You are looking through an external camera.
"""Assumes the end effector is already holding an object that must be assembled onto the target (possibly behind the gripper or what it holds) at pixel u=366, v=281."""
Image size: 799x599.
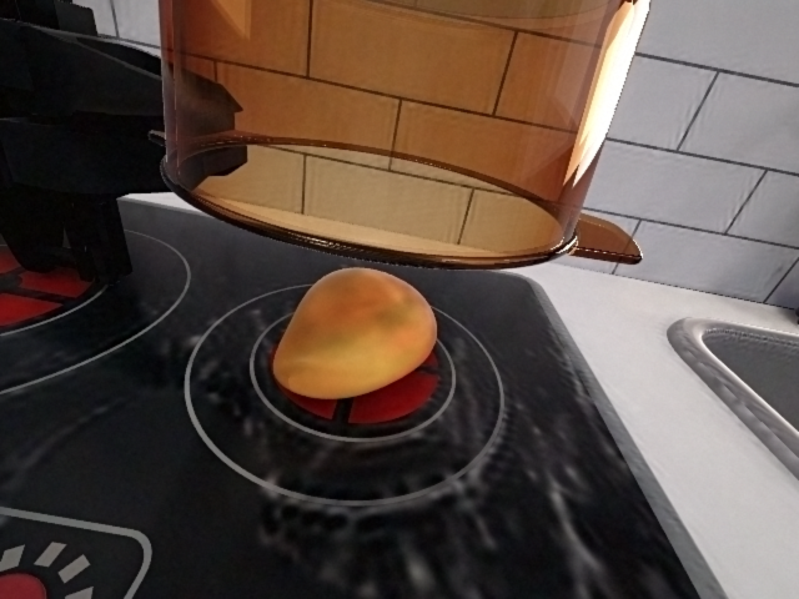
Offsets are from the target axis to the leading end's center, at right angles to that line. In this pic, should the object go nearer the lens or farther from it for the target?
Farther
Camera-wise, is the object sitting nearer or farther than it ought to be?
nearer
